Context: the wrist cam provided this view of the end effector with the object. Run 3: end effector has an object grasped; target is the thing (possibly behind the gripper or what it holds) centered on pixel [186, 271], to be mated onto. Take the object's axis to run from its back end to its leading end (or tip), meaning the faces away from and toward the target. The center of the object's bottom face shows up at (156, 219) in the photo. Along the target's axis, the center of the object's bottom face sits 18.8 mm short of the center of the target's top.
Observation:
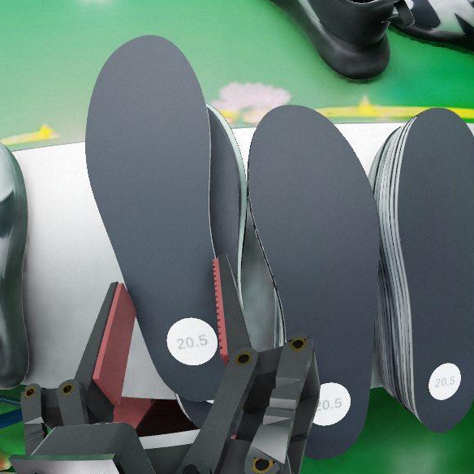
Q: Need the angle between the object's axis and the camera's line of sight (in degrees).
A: 14
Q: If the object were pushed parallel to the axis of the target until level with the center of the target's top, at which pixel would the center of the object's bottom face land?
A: (163, 222)
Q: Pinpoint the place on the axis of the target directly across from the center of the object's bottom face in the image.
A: (181, 273)
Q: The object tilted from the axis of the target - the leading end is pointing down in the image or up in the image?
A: Up
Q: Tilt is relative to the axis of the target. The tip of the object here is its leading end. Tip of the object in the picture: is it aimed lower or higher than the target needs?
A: higher
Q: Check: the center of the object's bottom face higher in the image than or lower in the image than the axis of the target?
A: Higher
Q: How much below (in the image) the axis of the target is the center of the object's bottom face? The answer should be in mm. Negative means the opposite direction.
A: -30.5
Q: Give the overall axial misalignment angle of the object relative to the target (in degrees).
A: 6
